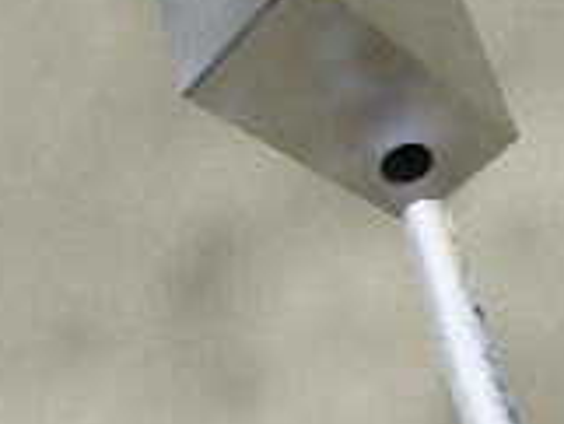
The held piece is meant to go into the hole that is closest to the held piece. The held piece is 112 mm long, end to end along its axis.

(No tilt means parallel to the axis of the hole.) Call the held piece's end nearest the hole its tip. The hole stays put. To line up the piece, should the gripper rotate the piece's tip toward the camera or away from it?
Rotate the tip 4° toward the camera.
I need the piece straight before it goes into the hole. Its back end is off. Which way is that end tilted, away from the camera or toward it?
Toward the camera.
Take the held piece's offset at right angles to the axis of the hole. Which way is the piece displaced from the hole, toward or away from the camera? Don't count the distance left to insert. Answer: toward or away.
away
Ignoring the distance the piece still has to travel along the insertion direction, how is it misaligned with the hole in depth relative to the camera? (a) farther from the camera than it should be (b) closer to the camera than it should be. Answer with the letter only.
a
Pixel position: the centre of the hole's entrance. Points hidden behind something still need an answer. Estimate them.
(406, 164)
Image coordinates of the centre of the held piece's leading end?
(424, 214)
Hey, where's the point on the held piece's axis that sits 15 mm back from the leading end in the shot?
(453, 306)
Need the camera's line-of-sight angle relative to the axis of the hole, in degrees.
48 degrees
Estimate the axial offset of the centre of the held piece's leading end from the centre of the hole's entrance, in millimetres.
5 mm
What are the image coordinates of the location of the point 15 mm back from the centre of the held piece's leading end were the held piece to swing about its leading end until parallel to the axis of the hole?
(457, 310)
